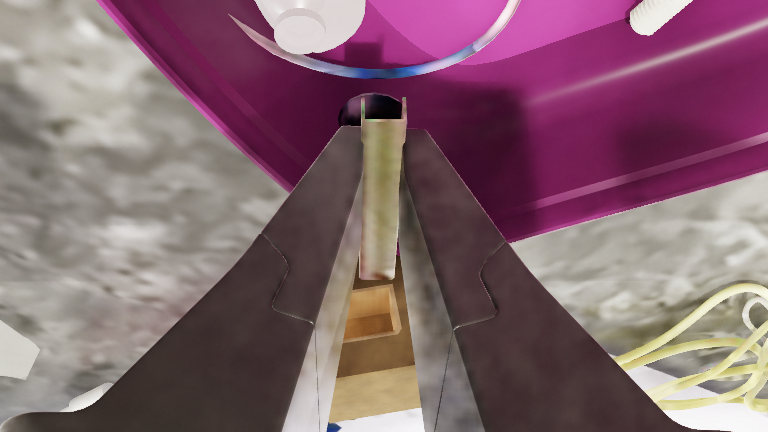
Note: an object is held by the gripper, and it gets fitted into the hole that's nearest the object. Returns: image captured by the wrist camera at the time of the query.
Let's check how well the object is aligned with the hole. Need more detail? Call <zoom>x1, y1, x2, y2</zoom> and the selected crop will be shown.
<zoom>240, 150, 500, 410</zoom>
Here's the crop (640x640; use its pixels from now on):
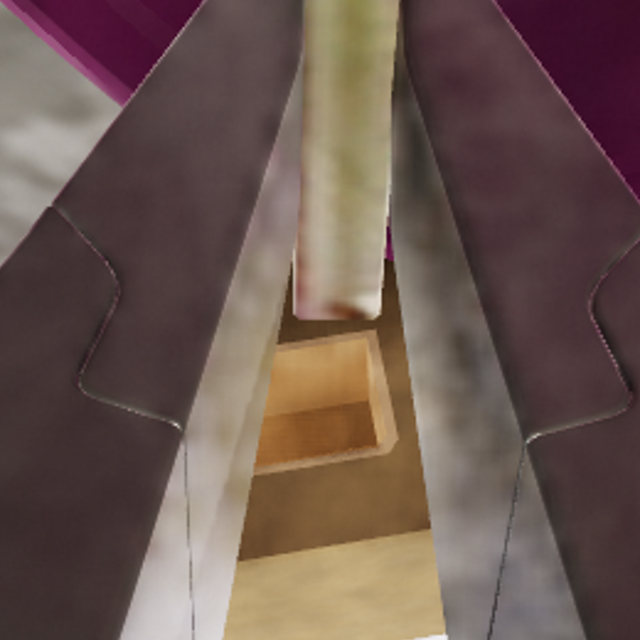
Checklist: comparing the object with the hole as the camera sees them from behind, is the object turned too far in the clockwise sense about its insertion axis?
Yes
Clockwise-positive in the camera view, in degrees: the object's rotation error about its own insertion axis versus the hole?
9°
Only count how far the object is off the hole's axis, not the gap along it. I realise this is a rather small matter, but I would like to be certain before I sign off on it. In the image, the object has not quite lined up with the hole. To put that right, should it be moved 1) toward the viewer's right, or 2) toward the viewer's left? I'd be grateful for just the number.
2
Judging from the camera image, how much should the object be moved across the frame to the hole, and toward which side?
3.3 mm toward the left
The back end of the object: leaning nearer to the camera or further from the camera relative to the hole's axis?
Nearer
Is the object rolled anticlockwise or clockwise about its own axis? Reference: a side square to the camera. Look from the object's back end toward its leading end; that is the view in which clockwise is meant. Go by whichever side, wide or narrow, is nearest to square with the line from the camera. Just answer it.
Anticlockwise
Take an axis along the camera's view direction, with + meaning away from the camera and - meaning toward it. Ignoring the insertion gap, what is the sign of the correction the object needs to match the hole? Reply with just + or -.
-
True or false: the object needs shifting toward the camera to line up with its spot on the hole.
True
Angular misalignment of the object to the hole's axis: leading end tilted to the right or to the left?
Left
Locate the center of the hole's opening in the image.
[303, 402]
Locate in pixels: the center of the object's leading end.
[336, 292]
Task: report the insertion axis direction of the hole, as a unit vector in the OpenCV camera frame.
[0.02, 0.59, 0.81]
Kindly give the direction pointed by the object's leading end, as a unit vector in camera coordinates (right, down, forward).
[-0.03, 0.56, 0.83]
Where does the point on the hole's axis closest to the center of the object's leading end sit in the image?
[300, 355]
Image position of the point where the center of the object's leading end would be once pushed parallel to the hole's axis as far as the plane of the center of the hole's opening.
[338, 341]
